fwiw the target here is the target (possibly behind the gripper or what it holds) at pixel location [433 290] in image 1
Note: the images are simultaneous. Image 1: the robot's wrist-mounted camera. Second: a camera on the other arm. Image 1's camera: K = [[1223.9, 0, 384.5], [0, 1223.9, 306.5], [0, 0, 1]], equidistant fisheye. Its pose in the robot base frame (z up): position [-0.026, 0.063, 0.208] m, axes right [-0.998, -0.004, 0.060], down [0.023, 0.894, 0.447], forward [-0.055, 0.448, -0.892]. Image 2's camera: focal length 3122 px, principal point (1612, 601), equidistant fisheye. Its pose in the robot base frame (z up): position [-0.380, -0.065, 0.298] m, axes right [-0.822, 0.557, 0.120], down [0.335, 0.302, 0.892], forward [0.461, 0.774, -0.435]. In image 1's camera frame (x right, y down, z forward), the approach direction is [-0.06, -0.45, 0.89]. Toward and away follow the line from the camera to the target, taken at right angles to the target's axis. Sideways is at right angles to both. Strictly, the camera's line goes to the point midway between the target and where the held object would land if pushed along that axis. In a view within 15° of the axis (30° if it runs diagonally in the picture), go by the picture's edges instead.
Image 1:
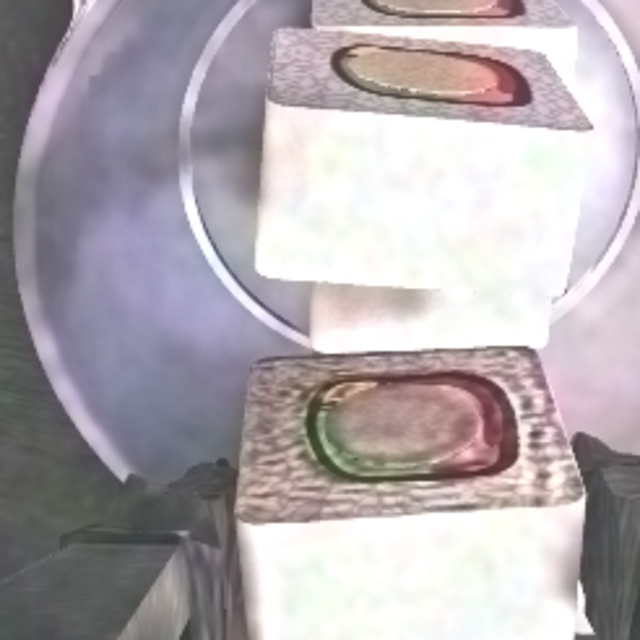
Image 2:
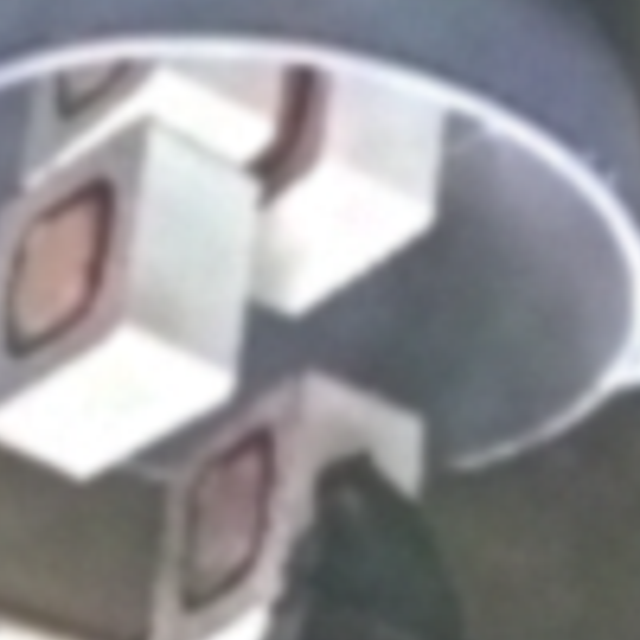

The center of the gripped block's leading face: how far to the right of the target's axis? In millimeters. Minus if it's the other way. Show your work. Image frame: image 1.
Leading end at (395, 418), target at (433, 290)
Gap along the axis ≈ 25.4 mm
Pushed straight on, it lands at (384, 330)
Its miss has a component of 55.8 px to the left
Scale that way ≈ 6.62 px/mm
Offset = 55.8 / 6.62 = 8.4 mm
Answer: -8.4
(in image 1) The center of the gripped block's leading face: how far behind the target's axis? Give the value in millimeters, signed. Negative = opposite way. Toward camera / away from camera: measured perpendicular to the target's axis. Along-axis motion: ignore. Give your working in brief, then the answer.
Image 1: leading end at (395, 418), target at (433, 290)
Image 2: leading end at (296, 431), target at (303, 247)
Let g be the gap along the axis, d the offset away from image 1's camera, and s the offset to the right in image 1
s ≈ -8.4 mm
In image 1 it looks 15.7 mm out along the axis: 0.45 g + 0.89 d + 0.05 s = 15.7
In image 2 it looks 26.7 mm out along the axis: 0.84 g + 0.21 d - 0.5 s = 26.7
Solving: g = 25.5 mm, d = 5.2 mm
Answer: 5.2
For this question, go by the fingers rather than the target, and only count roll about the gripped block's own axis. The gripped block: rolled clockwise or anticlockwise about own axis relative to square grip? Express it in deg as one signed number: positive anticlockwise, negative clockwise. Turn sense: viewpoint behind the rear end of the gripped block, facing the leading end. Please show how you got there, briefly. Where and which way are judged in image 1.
Across its leading end, its midline runs from (259, 425) to (530, 411)
Square in the fingers, that would run from (258, 423) to (530, 413)
So it's rolled about 1° anticlockwise
Answer: 1
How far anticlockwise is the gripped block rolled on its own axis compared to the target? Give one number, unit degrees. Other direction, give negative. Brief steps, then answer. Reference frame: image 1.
Across its leading end, its midline runs from (259, 425) to (530, 411)
Matched to the target, that would run from (258, 422) to (530, 414)
So it's rolled about 1° anticlockwise
Answer: 1
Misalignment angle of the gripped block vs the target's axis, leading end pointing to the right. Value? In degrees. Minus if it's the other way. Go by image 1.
0
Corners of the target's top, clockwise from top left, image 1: (311, 226), (556, 222), (547, 349), (314, 356)
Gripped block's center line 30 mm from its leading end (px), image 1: (413, 555)
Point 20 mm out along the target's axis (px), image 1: (447, 354)
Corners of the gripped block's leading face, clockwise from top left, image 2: (173, 455), (305, 357), (424, 407), (288, 501)
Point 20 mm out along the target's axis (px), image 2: (291, 364)
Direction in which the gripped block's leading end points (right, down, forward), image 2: [-0.11, -0.89, 0.44]
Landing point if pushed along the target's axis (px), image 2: (311, 284)
